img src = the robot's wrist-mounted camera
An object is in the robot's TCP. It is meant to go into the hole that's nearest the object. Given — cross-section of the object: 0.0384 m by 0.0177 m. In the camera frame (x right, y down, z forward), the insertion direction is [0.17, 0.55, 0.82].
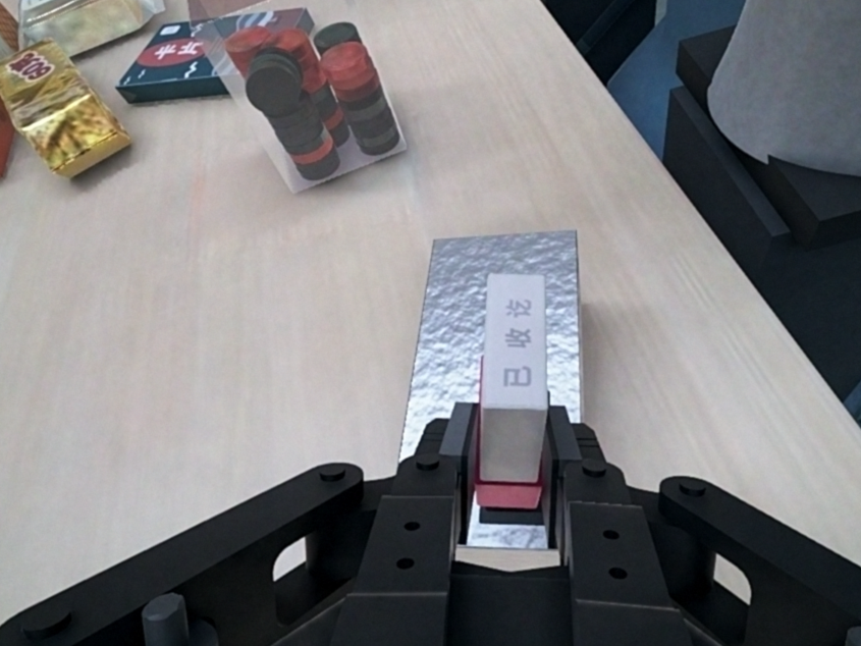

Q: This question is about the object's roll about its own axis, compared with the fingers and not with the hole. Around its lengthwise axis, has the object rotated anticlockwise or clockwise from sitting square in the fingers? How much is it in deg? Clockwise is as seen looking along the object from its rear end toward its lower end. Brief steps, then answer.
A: Across its lower end, its midline runs from [479, 442] to [536, 445]
Square in the fingers, that would run from [479, 442] to [536, 445]
So it's rolled about 0°
Answer: 0 deg
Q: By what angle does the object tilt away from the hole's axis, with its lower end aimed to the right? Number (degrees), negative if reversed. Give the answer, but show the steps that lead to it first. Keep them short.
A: Lower end at [507, 443]
50 mm back along its center line: [513, 368]
If it were straight, that would be at [477, 365]
The difference has a component of 31.9 px to the right
At about 4.25 px/mm, that's 31.9 / 4.25 = 7.5 mm
Its rear end leans asin(7.5 / 50) = 9° that way, so its lower end points to the left
Answer: -9
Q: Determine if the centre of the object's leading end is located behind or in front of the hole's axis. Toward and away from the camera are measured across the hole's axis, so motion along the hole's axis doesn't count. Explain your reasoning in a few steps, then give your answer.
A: Lower end at [507, 443], hole at [516, 453]
Gap along the axis ≈ 21.7 mm
Pushed straight in, it lands at [516, 467]
Its miss has a component of 13.6 px toward the viewer
Scale that way ≈ 2.8 px/mm
Offset = 13.6 / 2.8 = 4.9 mm
Answer: In front
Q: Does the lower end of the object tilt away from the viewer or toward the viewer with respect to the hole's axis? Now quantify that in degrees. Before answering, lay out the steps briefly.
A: Lower end at [507, 443]
50 mm back along its center line: [513, 368]
If it were straight, that would be at [477, 365]
The difference has a component of 14.0 px toward the viewer
At about 3.68 px/mm, that's 14.0 / 3.68 = 3.8 mm
Its rear end leans asin(3.8 / 50) = 4° that way, so its lower end points away from the viewer
Answer: Away, 4 deg
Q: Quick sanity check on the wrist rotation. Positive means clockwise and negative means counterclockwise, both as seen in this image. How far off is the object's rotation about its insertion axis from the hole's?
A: -2°
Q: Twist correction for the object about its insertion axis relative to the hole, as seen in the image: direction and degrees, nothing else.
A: clockwise 2°
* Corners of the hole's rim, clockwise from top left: [492, 400], [544, 400], [543, 512], [485, 511]
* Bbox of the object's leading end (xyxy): [476, 386, 536, 508]
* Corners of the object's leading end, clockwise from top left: [482, 386], [536, 388], [536, 508], [476, 506]
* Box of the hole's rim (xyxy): [485, 400, 544, 512]
